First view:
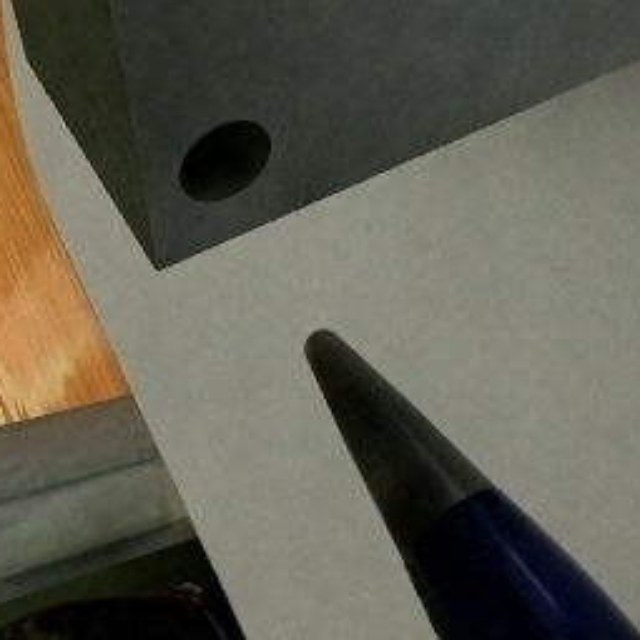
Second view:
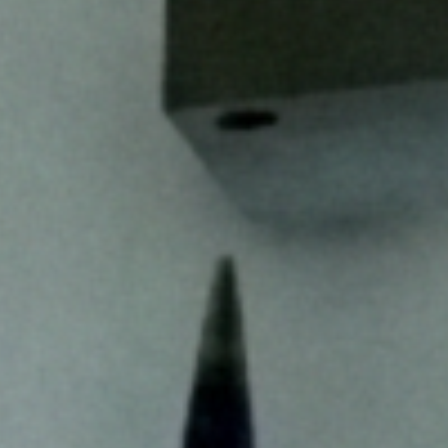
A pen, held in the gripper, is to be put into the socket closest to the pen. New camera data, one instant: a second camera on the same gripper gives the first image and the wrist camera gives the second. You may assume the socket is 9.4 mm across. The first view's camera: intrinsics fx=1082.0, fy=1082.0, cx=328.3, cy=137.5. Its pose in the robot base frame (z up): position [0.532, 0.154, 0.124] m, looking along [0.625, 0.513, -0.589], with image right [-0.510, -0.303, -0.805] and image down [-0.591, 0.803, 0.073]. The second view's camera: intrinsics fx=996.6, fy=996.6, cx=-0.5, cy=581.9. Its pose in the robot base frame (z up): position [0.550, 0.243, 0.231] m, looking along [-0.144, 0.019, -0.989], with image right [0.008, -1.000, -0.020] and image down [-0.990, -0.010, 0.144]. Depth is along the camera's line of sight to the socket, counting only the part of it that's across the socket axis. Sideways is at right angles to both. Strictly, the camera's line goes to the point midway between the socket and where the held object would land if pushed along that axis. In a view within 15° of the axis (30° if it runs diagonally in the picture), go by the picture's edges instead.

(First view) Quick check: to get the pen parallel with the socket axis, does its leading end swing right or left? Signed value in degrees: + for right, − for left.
0
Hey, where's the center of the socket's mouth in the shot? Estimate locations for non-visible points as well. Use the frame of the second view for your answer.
(245, 120)
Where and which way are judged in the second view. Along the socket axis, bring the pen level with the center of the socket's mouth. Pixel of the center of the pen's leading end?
(230, 117)
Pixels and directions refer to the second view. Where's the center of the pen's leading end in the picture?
(225, 257)
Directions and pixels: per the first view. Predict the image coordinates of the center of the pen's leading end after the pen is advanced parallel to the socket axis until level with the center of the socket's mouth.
(206, 185)
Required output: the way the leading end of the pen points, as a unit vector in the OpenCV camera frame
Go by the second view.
[0.01, -0.99, -0.16]
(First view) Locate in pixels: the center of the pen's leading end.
(316, 339)
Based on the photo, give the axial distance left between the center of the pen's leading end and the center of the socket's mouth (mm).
20.0
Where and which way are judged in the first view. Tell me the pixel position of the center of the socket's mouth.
(226, 162)
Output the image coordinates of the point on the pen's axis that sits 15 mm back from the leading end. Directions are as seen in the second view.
(221, 358)
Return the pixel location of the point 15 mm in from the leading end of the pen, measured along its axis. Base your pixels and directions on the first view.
(423, 486)
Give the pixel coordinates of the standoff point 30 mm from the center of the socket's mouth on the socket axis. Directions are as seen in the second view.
(237, 326)
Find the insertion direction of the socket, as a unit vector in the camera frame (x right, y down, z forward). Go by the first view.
[-0.51, -0.59, 0.62]
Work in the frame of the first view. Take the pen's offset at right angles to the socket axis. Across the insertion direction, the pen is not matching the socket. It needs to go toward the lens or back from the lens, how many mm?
Toward the lens, 1.0 mm.
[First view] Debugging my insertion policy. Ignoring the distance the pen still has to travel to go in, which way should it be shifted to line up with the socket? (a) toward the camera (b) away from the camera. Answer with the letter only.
a
